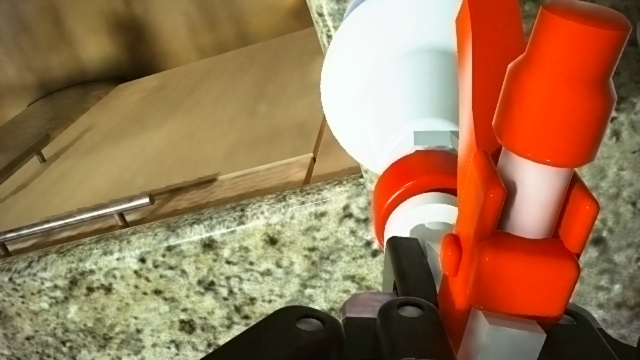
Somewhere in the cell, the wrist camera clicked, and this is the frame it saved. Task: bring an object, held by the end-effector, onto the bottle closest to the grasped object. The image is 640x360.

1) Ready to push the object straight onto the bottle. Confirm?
Not yet. Tilt the object's tail end 4° left and 4° closer to the camera, pivoting on its leading end. Move the object 1.2 mm right and 3.2 mm closer to the camera. Then guide it straight on.
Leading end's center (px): (428, 199)
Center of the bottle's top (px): (431, 185)
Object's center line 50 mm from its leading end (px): (451, 313)
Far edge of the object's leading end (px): (432, 244)
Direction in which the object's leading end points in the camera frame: [0.03, -0.50, 0.86]
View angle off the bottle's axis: 27°
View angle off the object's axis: 33°
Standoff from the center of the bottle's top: 2.6 mm
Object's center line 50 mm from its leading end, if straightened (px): (436, 301)
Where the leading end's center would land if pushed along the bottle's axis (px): (428, 195)
